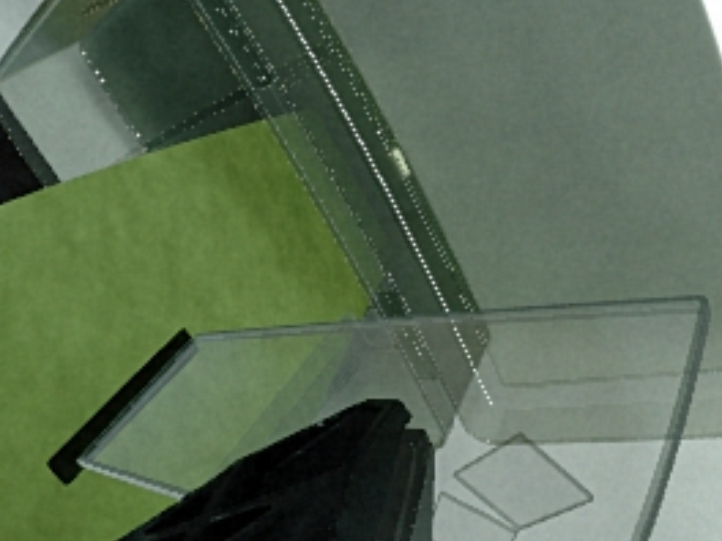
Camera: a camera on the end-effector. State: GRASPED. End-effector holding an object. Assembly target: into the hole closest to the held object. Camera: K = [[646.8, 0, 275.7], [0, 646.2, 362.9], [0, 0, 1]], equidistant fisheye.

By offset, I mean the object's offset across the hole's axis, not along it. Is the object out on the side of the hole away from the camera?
Yes

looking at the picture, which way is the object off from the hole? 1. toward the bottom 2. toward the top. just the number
2

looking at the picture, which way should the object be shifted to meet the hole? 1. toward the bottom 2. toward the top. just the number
1

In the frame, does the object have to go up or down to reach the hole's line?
It has to go down in the frame.

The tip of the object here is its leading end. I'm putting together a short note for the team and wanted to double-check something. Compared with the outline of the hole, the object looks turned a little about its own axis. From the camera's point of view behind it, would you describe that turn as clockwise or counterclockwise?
Counterclockwise

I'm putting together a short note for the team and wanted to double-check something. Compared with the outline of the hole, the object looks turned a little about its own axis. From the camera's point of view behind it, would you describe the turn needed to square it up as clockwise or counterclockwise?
Clockwise

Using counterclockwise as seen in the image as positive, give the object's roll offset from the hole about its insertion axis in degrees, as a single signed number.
2.0
